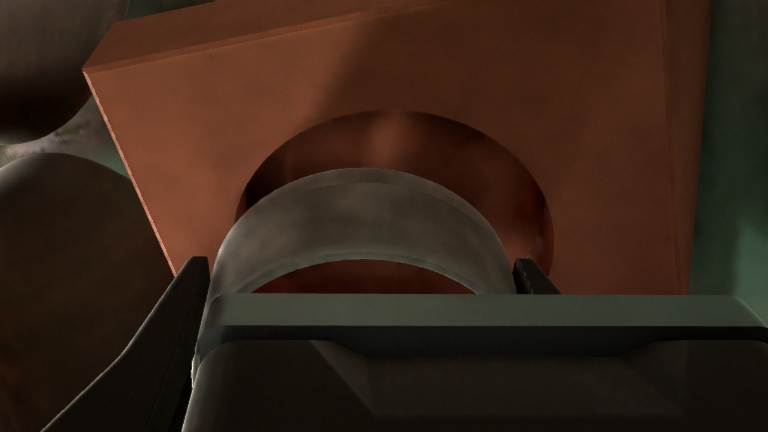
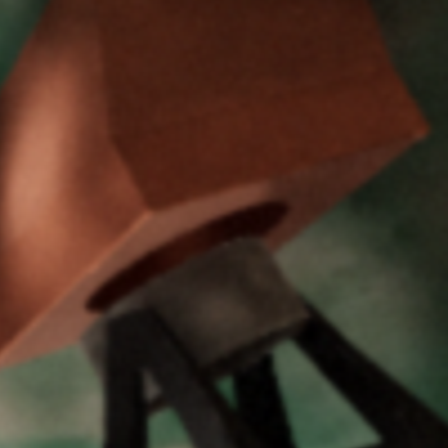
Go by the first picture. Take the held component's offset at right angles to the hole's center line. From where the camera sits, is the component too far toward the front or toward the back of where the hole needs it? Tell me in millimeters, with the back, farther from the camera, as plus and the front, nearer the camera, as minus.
+6.5 mm
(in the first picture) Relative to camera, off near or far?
Far
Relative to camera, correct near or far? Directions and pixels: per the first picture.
Near
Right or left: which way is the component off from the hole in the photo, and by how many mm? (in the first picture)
Left, 5.3 mm
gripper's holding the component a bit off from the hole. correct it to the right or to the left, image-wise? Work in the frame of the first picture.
to the right
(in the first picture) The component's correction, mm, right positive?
5.3 mm
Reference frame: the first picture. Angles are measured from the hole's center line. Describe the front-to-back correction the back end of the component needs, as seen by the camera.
Leaning away from the camera
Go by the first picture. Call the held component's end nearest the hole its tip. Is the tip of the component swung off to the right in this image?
No.
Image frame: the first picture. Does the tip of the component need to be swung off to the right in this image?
Yes.
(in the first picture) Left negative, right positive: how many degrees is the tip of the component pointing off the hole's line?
-3°
